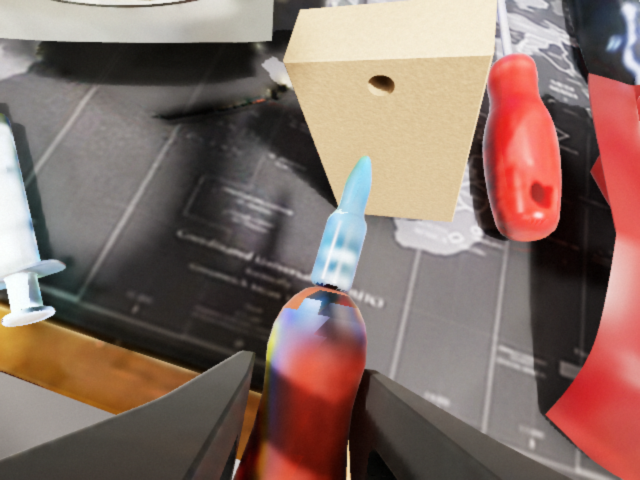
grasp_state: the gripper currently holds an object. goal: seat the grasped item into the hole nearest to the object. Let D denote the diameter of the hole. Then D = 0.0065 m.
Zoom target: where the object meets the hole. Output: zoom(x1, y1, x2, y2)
zoom(250, 0, 550, 300)
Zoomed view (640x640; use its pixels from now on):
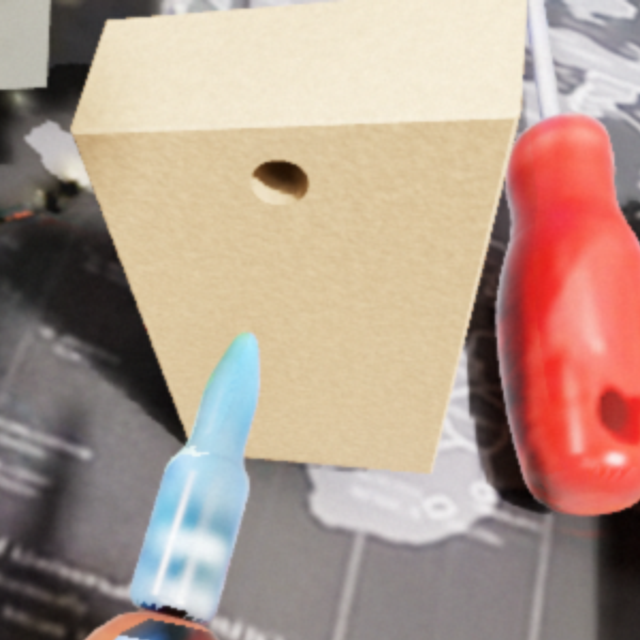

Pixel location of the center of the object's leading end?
[247, 334]

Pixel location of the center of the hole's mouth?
[279, 183]

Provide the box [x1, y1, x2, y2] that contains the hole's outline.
[249, 160, 308, 204]

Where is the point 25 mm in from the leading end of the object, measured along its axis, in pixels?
[193, 575]

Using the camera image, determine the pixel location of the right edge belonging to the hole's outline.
[308, 188]

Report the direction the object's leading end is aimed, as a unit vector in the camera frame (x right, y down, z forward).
[0.23, -0.96, 0.19]

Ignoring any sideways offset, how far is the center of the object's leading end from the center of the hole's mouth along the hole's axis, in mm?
20.3 mm

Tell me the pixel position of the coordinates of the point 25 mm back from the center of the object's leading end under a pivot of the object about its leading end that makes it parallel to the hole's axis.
[200, 566]

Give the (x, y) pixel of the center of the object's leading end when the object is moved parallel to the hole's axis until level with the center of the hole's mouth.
[277, 181]

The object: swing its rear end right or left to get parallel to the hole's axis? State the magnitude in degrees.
right, 1 degree

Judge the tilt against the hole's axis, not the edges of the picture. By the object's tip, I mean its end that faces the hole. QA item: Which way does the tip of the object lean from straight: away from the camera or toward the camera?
The tip leans 9° toward the camera.

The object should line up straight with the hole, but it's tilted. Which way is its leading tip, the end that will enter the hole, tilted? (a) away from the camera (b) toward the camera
b
